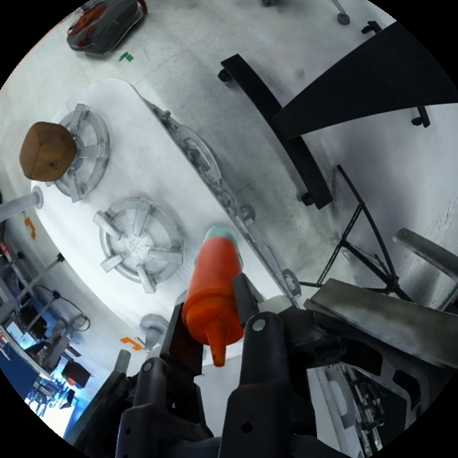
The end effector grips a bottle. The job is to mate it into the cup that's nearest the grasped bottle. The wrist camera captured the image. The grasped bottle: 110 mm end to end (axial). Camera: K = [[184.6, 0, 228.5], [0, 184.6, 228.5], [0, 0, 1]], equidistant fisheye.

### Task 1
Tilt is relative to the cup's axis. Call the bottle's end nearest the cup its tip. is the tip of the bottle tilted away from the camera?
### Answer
yes

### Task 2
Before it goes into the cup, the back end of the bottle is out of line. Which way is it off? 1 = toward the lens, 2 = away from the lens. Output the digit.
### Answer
1

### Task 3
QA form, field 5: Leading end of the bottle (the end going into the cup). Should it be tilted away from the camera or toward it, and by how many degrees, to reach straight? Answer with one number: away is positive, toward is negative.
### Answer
-6°

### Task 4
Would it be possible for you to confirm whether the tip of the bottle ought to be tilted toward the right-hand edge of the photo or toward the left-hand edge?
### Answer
It ought to be tilted toward the right-hand edge.

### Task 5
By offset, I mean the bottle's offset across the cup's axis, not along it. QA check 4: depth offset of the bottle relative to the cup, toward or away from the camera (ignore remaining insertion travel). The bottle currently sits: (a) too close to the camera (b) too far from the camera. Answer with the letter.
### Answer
a

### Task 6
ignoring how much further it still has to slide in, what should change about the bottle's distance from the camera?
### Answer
make it farther
